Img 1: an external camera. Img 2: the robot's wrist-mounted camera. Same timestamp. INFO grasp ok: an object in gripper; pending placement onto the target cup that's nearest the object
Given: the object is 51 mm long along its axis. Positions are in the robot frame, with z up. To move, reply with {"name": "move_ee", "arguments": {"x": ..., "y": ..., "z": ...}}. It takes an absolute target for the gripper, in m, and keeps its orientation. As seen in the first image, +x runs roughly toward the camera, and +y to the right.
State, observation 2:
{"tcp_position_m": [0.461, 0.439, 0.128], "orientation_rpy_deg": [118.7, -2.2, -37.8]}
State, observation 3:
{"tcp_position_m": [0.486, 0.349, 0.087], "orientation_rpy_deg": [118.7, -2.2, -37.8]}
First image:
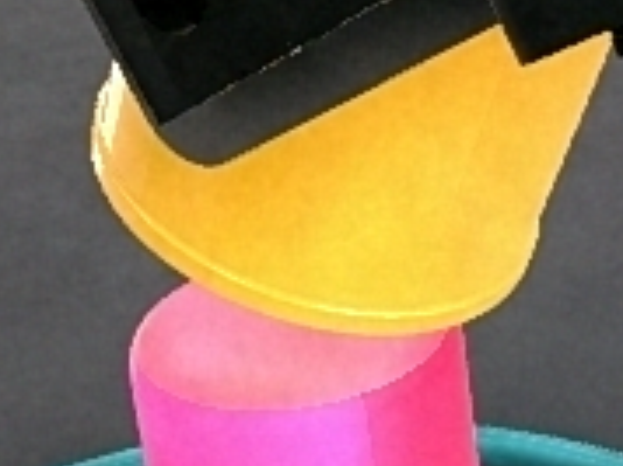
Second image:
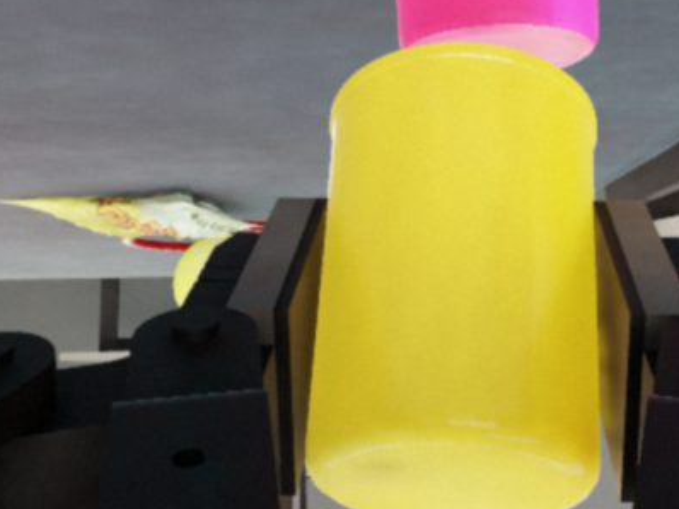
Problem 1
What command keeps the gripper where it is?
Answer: {"name": "move_ee", "arguments": {"x": 0.486, "y": 0.349, "z": 0.087}}
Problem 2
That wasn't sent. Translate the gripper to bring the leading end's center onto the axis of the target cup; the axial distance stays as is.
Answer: {"name": "move_ee", "arguments": {"x": 0.490, "y": 0.346, "z": 0.087}}
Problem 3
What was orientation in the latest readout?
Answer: [118.7, -2.2, -37.8]
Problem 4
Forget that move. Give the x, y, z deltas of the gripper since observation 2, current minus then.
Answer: [0.025, -0.090, -0.041]
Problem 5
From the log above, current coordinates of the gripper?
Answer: [0.486, 0.349, 0.087]
